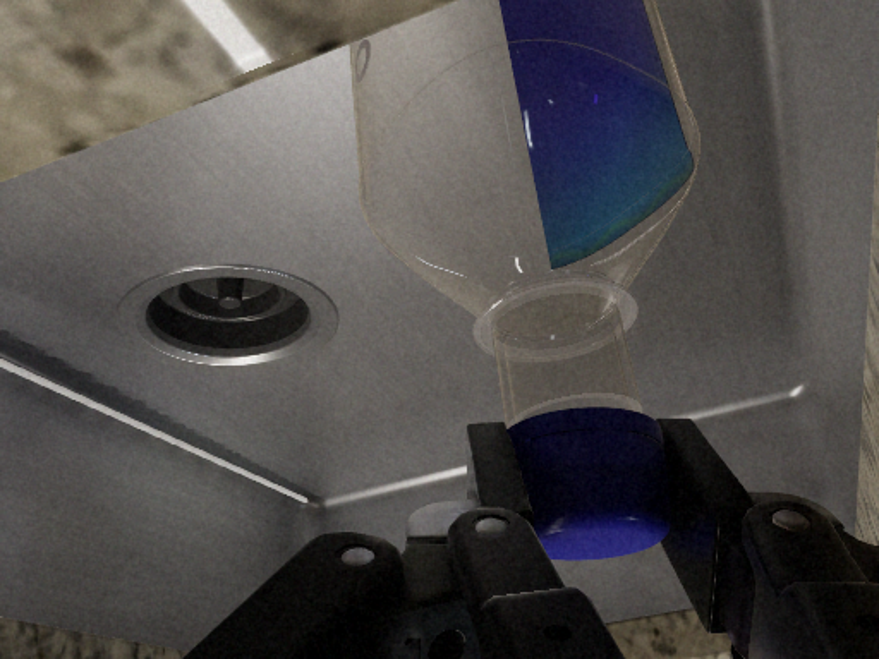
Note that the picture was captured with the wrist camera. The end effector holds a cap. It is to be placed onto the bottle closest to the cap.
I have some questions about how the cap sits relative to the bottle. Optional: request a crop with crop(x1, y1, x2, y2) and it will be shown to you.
crop(440, 320, 710, 590)
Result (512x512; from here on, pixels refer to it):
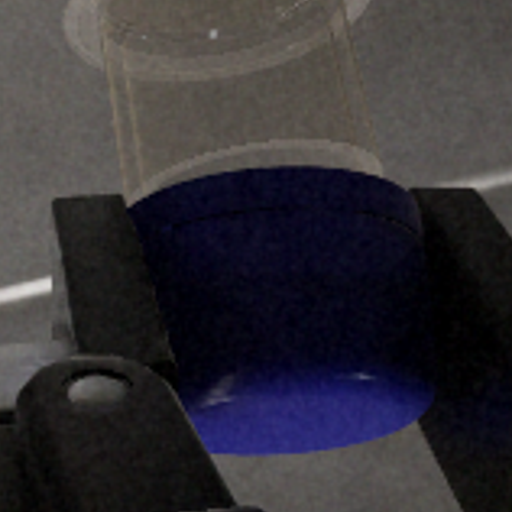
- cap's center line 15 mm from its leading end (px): [279, 374]
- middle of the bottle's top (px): [253, 194]

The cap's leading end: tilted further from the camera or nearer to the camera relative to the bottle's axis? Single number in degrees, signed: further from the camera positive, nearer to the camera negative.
0
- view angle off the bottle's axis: 69°
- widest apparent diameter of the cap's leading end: 309 px
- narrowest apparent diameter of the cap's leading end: 107 px
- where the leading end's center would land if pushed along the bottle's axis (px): [258, 200]
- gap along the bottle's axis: 0.002 m

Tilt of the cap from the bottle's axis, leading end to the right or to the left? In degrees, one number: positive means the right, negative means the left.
+4
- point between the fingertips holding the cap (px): [254, 277]

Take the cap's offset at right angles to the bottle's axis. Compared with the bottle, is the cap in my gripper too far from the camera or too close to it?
It's too far from the camera.
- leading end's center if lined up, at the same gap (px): [258, 217]

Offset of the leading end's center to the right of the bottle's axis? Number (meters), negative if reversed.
0.000
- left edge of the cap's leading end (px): [111, 238]
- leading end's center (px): [262, 223]
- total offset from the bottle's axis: 0.002 m
